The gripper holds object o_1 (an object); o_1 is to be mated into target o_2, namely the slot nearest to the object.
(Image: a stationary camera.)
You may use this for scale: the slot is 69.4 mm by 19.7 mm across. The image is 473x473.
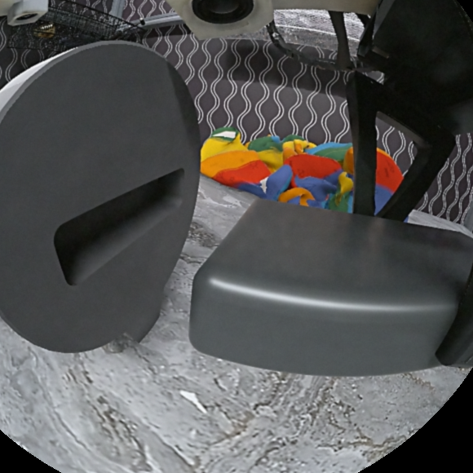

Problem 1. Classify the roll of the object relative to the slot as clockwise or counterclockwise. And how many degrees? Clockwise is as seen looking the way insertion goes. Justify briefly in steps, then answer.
Across its leading end, its midline runs from (229, 269) to (237, 216)
Matched to the slot, that would run from (230, 267) to (235, 218)
So it's rolled about 10° clockwise
Answer: 10° clockwise
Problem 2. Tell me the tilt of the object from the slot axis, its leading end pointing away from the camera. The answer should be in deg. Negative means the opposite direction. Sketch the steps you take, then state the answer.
If it were straight, the object would be seen about 82° from end-on
It's seen about 81° from end-on
Its back end leans 82 - 81 = 1° closer to the camera, so its leading end points farther from the camera
Answer: 1
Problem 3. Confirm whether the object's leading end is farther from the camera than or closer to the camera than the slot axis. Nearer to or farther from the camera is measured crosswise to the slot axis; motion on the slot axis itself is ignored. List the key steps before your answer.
Leading end at (233, 244), slot at (139, 213)
Gap along the axis ≈ 34.7 mm
Pushed straight in, it lands at (135, 214)
Its miss has a component of 3.2 px closer to the camera
Scale that way ≈ 1.59 px/mm
Offset = 3.2 / 1.59 = 2.0 mm
Answer: Closer
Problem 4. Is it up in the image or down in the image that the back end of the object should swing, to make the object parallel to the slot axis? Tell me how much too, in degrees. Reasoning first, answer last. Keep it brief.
Leading end at (233, 244)
50 mm back along its center line: (390, 268)
If it were straight, that would be at (386, 279)
The difference has a component of 11.1 px up in the image
At about 3.31 px/mm, that's 11.1 / 3.31 = 3.4 mm
Its back end leans asin(3.4 / 50) = 4° that way, so its leading end points down in the image
Answer: 4° down
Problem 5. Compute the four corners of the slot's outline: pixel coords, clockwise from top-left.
(50, 230), (185, 166), (182, 204), (69, 291)
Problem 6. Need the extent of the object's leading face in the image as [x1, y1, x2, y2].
[182, 198, 252, 348]
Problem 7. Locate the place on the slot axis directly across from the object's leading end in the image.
(234, 242)
